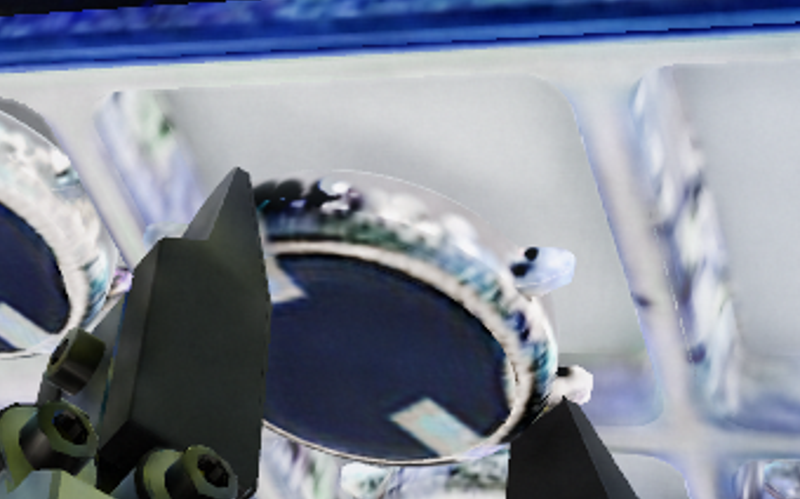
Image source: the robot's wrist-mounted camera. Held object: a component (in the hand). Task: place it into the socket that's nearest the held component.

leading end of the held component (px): [375, 282]
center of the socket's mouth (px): [384, 266]
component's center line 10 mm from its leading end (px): [357, 349]
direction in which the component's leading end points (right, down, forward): [0.25, -0.67, 0.70]

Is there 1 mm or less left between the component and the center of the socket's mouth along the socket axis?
yes
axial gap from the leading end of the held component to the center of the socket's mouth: 0.1 cm
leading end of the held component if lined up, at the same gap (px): [382, 271]
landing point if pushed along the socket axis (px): [377, 276]

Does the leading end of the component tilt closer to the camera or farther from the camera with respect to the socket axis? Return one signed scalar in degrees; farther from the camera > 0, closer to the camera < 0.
+1.1

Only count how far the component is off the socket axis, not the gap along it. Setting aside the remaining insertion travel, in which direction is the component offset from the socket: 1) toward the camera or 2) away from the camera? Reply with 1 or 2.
2

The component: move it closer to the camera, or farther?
Closer
